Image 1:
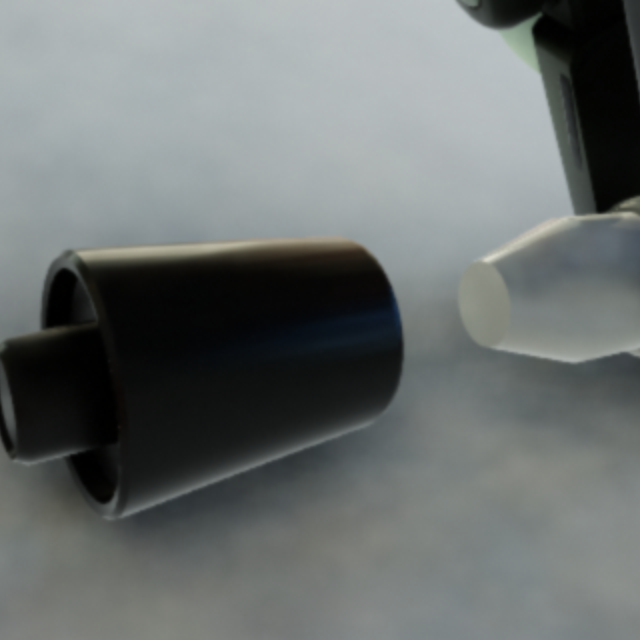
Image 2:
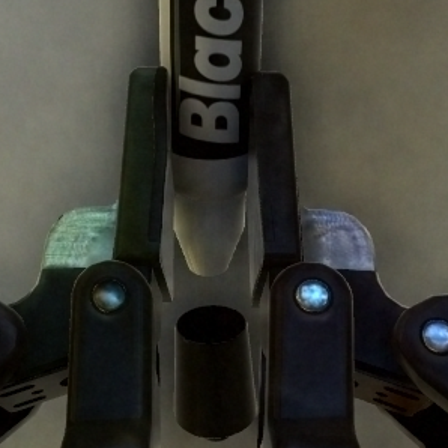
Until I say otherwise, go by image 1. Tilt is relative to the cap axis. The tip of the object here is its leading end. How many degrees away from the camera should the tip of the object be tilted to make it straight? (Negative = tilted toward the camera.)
-4°
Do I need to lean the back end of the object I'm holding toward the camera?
No.
